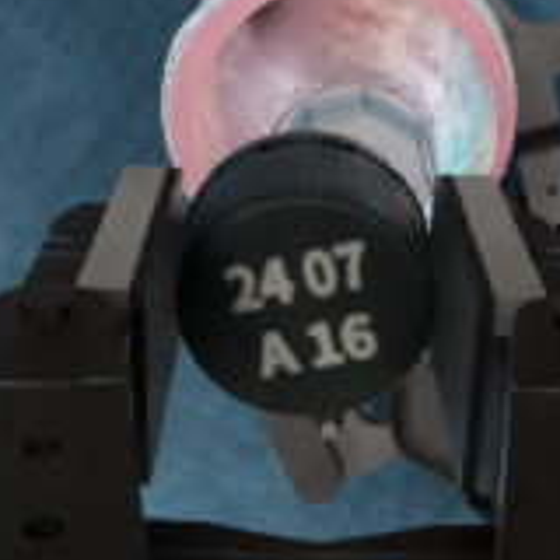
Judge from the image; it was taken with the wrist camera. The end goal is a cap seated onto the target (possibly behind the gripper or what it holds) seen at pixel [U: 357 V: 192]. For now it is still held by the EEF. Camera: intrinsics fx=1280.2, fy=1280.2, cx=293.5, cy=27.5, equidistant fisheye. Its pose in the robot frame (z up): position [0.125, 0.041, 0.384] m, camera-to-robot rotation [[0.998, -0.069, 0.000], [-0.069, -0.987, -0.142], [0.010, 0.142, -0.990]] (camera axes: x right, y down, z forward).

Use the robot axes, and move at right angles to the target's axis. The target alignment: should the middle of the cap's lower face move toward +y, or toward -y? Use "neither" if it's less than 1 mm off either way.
neither
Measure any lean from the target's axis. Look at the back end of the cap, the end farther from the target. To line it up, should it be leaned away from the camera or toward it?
Toward it
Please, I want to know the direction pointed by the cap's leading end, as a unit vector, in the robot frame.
[0.02, 0.11, -0.99]
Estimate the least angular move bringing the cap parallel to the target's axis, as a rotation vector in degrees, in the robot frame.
[-7, 1, 0]
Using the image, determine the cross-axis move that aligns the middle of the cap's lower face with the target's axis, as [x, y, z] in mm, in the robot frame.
[7.9, -0.5, 0.0]
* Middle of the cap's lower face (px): (306, 244)
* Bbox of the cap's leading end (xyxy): [183, 128, 428, 351]
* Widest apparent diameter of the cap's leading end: 245 px
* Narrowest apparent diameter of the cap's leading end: 221 px
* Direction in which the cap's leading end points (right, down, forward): [0.01, -0.26, 0.97]
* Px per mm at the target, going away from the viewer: 6.6
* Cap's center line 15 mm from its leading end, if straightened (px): (308, 284)
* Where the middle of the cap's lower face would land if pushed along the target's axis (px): (302, 193)
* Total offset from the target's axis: 7.9 mm
